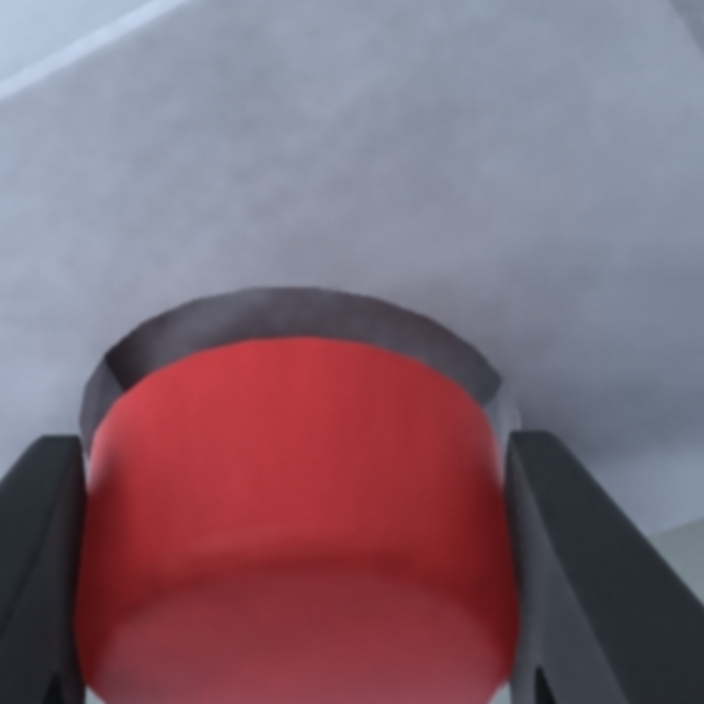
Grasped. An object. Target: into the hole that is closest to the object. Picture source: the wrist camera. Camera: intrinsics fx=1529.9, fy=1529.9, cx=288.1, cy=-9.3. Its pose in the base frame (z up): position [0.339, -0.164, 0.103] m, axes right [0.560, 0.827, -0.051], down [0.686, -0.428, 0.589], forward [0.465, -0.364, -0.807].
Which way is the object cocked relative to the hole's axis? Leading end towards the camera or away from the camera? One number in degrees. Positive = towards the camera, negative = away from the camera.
1
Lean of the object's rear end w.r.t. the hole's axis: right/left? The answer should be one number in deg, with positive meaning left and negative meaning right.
-4
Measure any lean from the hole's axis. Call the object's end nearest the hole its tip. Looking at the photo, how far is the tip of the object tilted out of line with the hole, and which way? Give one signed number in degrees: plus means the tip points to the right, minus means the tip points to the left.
-4°
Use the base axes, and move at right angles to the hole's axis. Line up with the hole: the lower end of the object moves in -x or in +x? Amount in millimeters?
+x, 1 mm
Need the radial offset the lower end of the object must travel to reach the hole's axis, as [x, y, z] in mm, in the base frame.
[0.6, -0.2, 0.0]
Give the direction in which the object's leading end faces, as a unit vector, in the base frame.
[-0.06, -0.03, -1.00]
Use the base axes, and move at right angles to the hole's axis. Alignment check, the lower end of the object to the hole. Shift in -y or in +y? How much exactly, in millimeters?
0 mm
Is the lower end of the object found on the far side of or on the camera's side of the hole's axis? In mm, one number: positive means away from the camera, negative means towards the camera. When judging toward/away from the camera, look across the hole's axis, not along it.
-1
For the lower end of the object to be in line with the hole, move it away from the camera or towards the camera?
away
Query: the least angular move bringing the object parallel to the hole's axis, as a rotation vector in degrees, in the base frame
[2, -3, 0]
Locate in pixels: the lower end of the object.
(294, 470)
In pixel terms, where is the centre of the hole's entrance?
(299, 439)
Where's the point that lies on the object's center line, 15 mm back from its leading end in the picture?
(297, 665)
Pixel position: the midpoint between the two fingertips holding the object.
(295, 499)
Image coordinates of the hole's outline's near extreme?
(307, 286)
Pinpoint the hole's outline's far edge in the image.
(291, 569)
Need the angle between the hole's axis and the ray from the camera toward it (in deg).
52 degrees
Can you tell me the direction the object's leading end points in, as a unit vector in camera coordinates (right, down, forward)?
[-0.01, -0.61, 0.79]
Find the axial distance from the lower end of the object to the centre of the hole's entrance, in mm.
3 mm
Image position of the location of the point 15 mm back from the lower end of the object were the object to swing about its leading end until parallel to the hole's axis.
(284, 661)
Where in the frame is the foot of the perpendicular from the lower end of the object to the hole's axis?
(297, 476)
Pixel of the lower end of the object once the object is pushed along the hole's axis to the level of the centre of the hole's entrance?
(296, 434)
